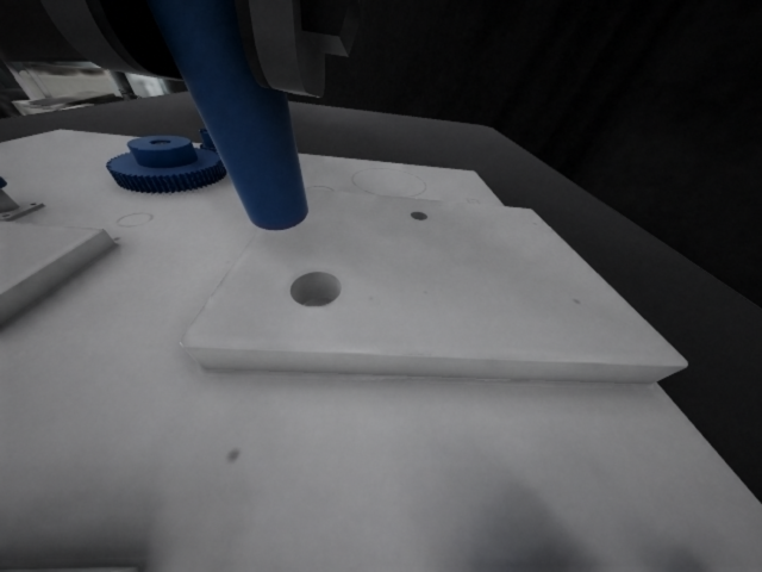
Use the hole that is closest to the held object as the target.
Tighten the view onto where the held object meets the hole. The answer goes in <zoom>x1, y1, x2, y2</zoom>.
<zoom>60, 0, 530, 470</zoom>
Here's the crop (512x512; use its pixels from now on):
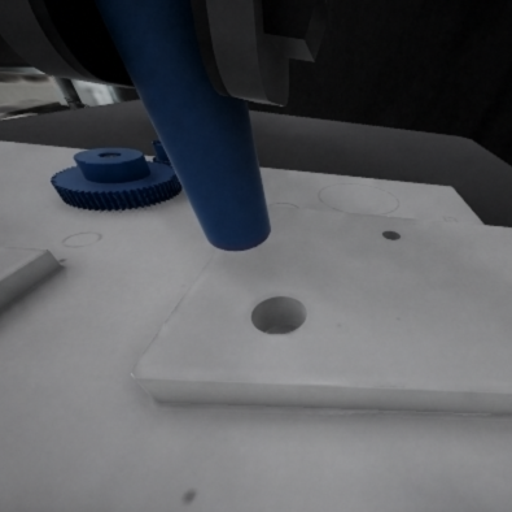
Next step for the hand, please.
Swing the held object's upper end 4 degrees right and 13 degrees farther from the camera, pivoting on its bottom. Move the held object 0.0068 m right and 0.0074 m closer to the camera. Then guide it straight in.
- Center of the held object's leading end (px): (239, 230)
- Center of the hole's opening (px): (279, 313)
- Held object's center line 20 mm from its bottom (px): (212, 147)
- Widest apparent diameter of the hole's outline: 56 px
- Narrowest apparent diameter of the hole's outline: 37 px
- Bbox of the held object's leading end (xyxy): [206, 211, 271, 252]
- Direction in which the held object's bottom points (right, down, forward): [-0.10, 0.54, 0.84]
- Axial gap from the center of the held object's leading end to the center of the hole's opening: 0.0248 m
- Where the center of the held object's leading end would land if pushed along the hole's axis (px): (254, 301)
